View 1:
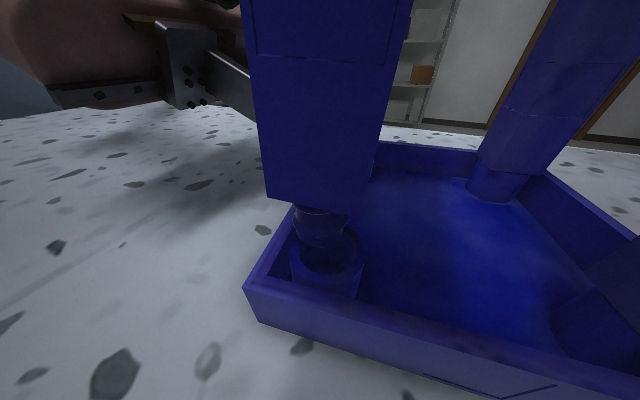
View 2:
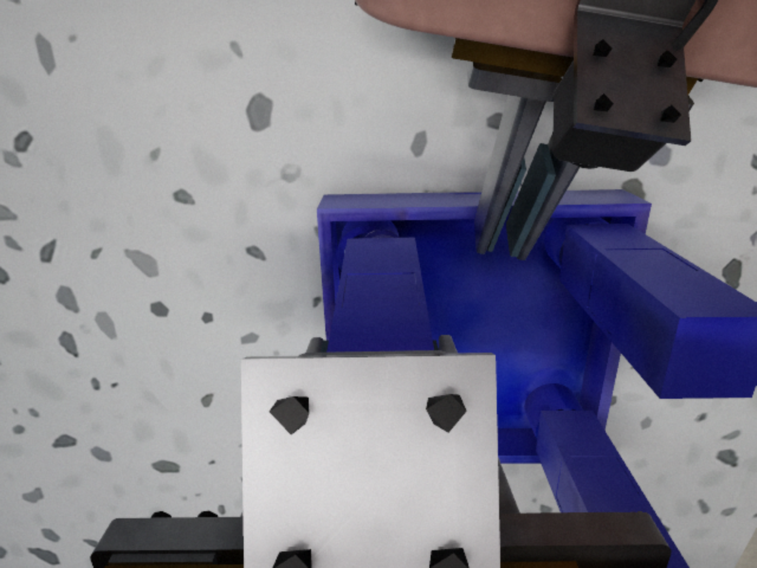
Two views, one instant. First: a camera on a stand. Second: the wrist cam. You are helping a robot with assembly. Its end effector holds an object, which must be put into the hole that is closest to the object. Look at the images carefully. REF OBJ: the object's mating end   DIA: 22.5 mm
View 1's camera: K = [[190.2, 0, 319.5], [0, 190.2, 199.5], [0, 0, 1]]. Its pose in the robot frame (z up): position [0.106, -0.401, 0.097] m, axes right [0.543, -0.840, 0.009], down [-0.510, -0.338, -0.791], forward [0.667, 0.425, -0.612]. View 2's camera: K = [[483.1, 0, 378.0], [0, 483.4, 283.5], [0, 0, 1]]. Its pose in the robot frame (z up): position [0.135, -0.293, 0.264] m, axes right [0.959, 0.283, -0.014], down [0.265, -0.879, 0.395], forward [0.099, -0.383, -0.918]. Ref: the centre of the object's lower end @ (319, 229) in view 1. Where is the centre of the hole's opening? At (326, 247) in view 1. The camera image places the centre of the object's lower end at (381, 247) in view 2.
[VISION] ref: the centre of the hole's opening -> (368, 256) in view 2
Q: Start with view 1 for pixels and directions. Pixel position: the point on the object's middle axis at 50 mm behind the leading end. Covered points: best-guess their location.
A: (328, 111)

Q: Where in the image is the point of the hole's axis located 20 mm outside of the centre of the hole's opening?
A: (328, 212)

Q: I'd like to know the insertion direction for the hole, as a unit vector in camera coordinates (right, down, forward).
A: [-0.01, 0.79, 0.61]

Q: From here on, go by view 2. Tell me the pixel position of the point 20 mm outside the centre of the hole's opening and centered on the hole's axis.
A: (367, 271)

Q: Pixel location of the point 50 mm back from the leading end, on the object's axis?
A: (381, 293)

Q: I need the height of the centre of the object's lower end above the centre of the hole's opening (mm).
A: 2.4 mm

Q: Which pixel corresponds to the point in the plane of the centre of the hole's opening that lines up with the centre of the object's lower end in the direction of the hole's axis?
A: (381, 246)

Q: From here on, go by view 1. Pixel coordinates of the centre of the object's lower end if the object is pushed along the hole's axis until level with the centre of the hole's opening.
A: (319, 233)

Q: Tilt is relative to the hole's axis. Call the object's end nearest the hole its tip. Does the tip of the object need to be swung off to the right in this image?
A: Yes.

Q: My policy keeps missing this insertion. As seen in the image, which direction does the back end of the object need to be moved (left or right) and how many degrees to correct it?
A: Left, 3 degrees

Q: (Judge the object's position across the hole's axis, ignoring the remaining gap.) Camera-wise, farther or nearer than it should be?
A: Farther

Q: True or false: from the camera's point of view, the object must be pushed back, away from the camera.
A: False

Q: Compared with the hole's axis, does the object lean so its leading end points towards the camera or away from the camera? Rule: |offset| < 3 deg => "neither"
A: neither

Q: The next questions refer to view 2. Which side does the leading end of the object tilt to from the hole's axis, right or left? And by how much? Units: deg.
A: left, 1 deg

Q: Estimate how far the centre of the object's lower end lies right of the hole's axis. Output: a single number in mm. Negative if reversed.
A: 6.5

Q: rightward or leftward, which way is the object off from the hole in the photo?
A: rightward
